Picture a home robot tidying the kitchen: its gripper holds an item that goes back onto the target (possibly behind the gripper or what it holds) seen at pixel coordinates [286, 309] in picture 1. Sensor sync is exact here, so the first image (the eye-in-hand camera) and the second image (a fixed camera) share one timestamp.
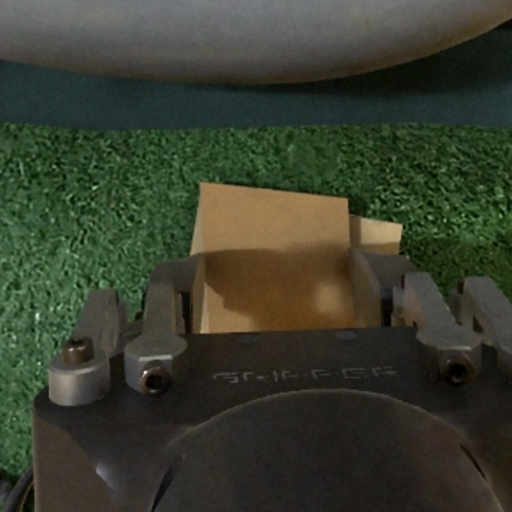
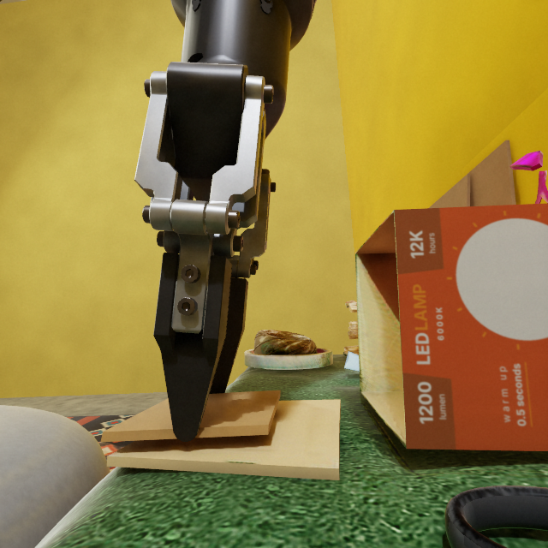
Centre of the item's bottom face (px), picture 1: (275,264)
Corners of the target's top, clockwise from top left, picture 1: (200,186), (404,220), (373,435), (163,401)
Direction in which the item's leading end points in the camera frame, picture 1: [-0.02, 0.07, 1.00]
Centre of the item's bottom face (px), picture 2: (207,415)
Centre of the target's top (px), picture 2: (248,422)
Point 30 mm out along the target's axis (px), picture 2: (245,348)
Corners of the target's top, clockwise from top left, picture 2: (106,457), (203,400), (341,399), (339,466)
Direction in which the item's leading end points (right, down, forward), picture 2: [0.04, 0.99, -0.14]
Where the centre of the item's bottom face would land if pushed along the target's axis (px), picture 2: (208,427)
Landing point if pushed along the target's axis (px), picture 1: (274,262)
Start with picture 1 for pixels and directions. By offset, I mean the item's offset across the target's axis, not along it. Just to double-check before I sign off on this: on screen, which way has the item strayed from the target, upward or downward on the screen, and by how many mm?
Upward, 16 mm
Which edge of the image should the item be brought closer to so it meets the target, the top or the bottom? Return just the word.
bottom
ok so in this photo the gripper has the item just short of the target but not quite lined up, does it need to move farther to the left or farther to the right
farther to the right
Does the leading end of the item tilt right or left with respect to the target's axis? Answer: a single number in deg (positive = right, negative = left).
0
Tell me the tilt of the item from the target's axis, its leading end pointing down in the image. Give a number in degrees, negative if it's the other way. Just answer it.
-1
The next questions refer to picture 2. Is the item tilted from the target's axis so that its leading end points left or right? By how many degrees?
1° left
